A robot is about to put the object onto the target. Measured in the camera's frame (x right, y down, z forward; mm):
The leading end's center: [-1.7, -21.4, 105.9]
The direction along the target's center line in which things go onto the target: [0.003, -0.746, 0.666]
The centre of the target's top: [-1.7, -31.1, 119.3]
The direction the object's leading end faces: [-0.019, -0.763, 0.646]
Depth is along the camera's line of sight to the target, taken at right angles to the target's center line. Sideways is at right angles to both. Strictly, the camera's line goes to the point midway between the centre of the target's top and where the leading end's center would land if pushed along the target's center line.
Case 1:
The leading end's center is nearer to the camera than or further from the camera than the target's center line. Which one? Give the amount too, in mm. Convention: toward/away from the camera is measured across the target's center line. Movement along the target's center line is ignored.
Nearer, 3.6 mm
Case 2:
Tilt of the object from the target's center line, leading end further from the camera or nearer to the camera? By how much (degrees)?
Nearer, 1 deg
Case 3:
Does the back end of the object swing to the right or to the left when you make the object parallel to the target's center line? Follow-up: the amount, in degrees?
Left, 1 deg
